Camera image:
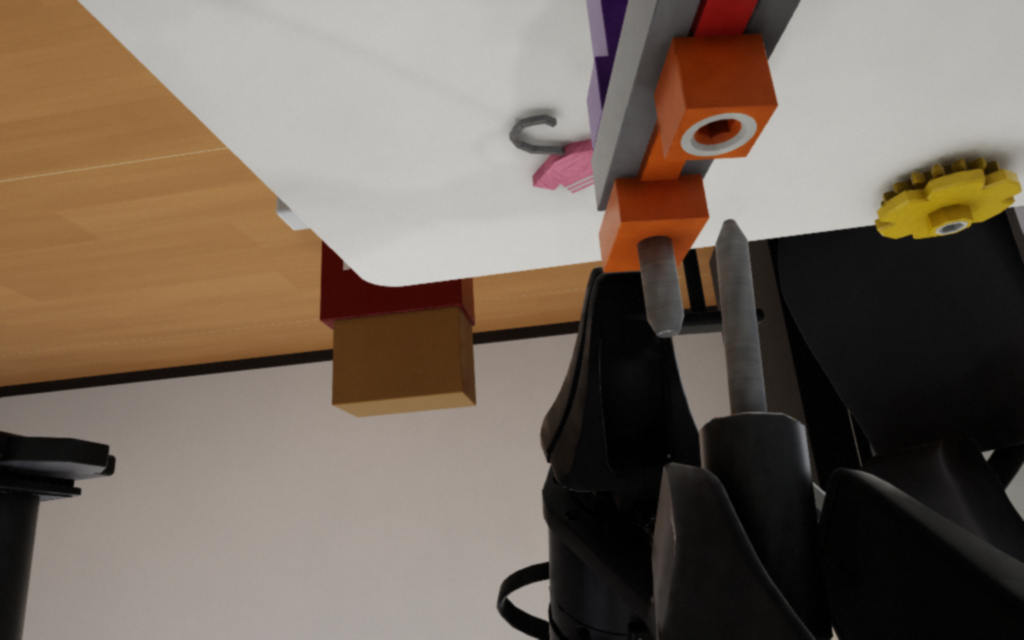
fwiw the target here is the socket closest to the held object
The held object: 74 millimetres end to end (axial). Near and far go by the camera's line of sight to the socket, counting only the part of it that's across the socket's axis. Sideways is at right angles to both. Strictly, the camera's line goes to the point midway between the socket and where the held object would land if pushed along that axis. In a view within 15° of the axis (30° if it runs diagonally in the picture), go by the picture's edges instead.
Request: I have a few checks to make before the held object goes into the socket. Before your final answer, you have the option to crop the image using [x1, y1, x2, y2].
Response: [560, 80, 880, 400]
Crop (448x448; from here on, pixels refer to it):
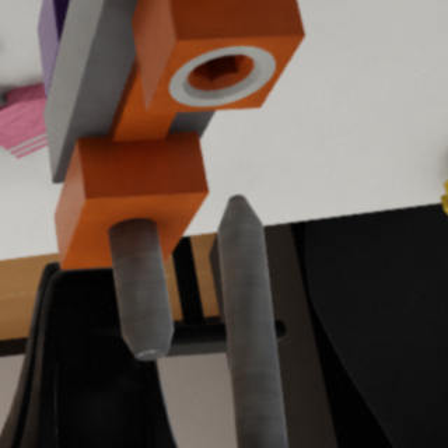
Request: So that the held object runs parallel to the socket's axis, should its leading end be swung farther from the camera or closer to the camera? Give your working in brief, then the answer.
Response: Leading end at (236, 197)
30 mm back along its center line: (257, 402)
If it were straight, that would be at (277, 405)
The difference has a component of 4.6 px closer to the camera
At about 1.72 px/mm, that's 4.6 / 1.72 = 2.7 mm
Its back end leans asin(2.7 / 30) = 5° that way, so its leading end points farther from the camera
Final answer: closer
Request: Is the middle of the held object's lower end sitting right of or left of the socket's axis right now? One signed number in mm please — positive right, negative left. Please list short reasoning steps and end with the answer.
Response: Leading end at (236, 197), socket at (221, 77)
Gap along the axis ≈ 19.0 mm
Pushed straight in, it lands at (214, 80)
Its miss has a component of 7.9 px left
Scale that way ≈ 7.3 px/mm
Offset = 7.9 / 7.3 = 1.1 mm
Final answer: -1.1
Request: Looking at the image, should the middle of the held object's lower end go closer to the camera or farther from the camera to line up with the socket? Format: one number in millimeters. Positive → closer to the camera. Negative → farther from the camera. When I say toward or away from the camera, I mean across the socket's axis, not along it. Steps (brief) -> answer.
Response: Leading end at (236, 197), socket at (221, 77)
Gap along the axis ≈ 19.0 mm
Pushed straight in, it lands at (214, 80)
Its miss has a component of 0.9 px farther from the camera
Scale that way ≈ 3.65 px/mm
Offset = 0.9 / 3.65 = 0.2 mm
Final answer: 0.2
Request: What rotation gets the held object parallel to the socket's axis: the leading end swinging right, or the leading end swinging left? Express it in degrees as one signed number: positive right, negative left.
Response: -4
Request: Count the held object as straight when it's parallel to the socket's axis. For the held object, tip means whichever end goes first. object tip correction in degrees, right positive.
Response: -4
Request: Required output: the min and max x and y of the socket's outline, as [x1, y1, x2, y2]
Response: [185, 57, 258, 97]
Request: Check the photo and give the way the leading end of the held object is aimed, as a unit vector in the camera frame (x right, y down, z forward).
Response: [0.03, -0.93, 0.38]
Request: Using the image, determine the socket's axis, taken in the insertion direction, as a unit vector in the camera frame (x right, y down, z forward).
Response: [-0.07, -0.94, 0.32]
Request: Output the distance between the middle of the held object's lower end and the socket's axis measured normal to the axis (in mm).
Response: 1.1
